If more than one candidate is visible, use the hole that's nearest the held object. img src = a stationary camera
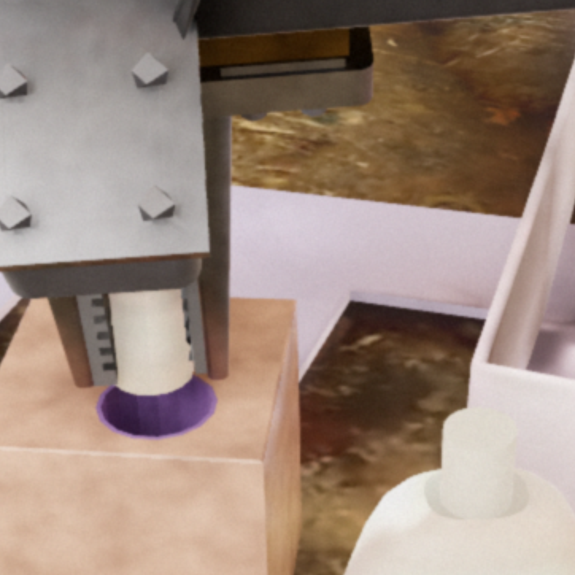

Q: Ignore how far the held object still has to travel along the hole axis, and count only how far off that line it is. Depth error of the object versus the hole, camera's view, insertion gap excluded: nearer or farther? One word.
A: farther
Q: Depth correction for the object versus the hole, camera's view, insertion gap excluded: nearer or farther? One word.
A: nearer
